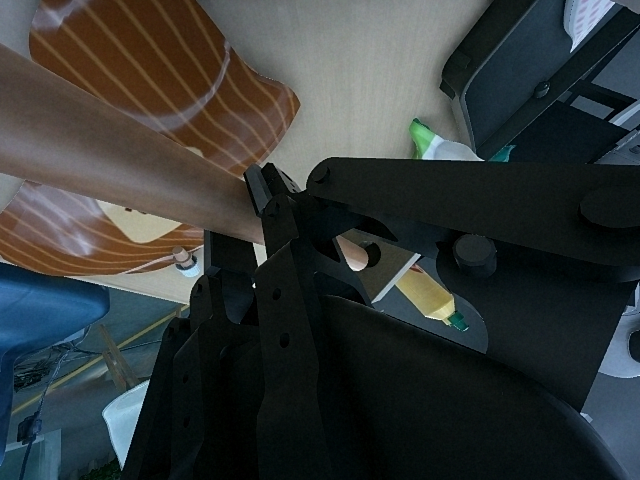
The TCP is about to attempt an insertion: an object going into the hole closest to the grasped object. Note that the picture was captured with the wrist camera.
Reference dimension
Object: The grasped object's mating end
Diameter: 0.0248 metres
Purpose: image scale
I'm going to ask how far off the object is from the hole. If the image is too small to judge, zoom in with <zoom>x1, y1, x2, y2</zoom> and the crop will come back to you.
<zoom>320, 210, 420, 310</zoom>
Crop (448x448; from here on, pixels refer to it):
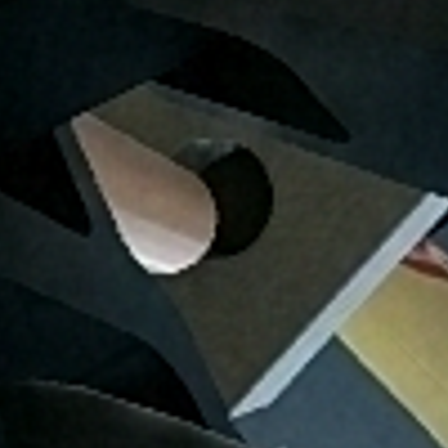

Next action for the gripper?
Tilt the object's rear end 5 deg toward the bottom of the picture, pivoting on its leading end. Shift the object 7.3 mm toward the top of the picture. Then guide it straight in.
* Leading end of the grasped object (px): (166, 220)
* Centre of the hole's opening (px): (212, 198)
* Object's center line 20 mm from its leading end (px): (131, 205)
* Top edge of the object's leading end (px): (177, 168)
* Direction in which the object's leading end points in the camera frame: [0.51, 0.23, 0.83]

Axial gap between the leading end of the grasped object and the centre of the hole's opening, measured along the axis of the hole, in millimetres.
Hard to tell from this far: about 18 to 43 mm. A closer look would help.
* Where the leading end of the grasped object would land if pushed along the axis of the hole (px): (200, 225)
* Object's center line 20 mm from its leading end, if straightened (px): (131, 214)
